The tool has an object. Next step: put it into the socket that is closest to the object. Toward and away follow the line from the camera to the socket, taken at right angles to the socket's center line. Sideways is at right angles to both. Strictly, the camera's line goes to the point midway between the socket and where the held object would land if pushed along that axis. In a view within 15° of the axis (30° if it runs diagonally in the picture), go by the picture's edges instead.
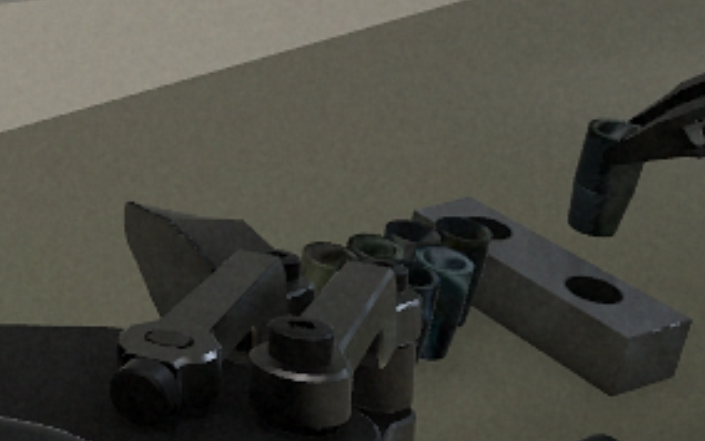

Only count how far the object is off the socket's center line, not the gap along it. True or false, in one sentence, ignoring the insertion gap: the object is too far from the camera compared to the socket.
True, it is too far from the camera.
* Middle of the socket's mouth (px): (593, 289)
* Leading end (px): (591, 226)
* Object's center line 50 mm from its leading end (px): (619, 134)
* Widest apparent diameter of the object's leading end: 50 px
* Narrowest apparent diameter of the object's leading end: 19 px
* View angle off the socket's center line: 59.9 degrees
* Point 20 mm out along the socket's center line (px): (604, 254)
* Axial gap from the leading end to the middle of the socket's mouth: 26 mm
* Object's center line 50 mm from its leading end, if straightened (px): (617, 133)
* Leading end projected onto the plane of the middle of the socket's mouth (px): (578, 272)
